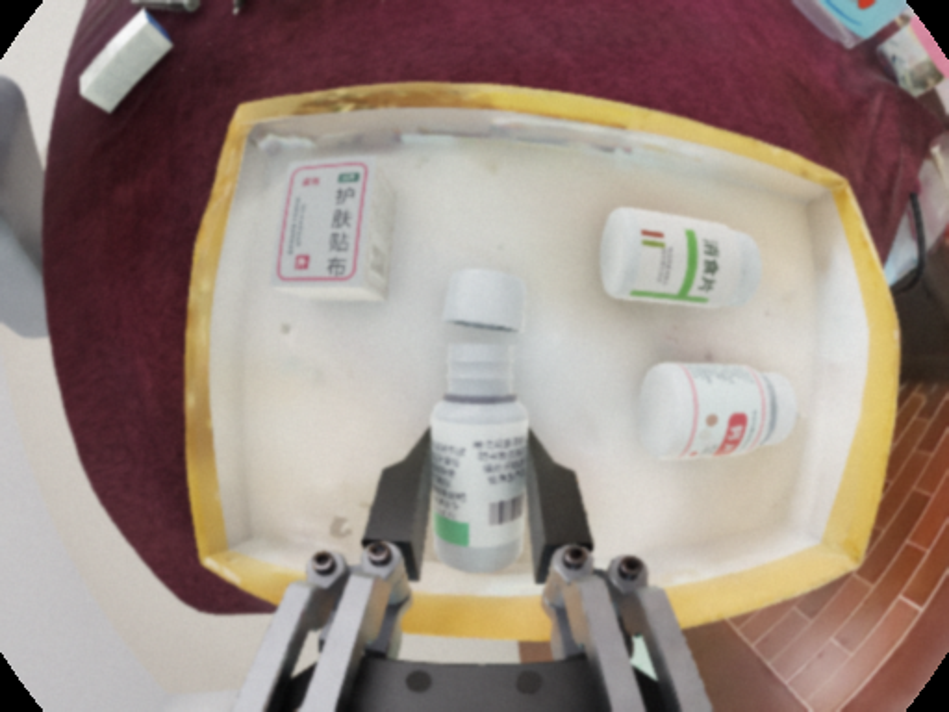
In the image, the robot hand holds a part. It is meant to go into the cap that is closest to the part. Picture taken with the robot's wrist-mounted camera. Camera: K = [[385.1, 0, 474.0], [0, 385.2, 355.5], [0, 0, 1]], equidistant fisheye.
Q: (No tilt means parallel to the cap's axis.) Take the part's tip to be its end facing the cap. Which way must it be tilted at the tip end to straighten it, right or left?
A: right
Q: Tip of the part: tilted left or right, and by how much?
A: Left by 7°
